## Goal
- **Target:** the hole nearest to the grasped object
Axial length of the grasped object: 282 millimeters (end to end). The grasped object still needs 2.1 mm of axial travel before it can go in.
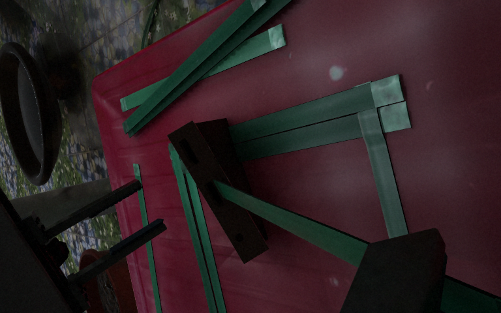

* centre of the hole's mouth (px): [214, 195]
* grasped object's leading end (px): [218, 188]
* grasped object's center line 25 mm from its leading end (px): [226, 192]
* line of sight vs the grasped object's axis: 15°
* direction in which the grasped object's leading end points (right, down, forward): [-0.29, -0.05, 0.96]
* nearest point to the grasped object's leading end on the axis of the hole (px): [214, 195]
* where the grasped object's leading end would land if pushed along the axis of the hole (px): [218, 188]
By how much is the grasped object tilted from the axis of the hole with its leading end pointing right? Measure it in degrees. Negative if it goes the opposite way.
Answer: -14
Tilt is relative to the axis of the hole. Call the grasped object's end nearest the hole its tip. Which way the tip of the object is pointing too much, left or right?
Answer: It points too much to the left.
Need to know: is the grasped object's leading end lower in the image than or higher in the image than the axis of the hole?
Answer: higher
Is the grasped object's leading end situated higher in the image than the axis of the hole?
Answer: yes
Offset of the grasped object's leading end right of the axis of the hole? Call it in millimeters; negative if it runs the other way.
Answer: +3.3
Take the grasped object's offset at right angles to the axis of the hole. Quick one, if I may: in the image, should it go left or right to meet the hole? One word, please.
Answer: left
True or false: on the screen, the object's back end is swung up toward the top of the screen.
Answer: False
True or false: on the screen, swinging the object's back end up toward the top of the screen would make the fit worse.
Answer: False
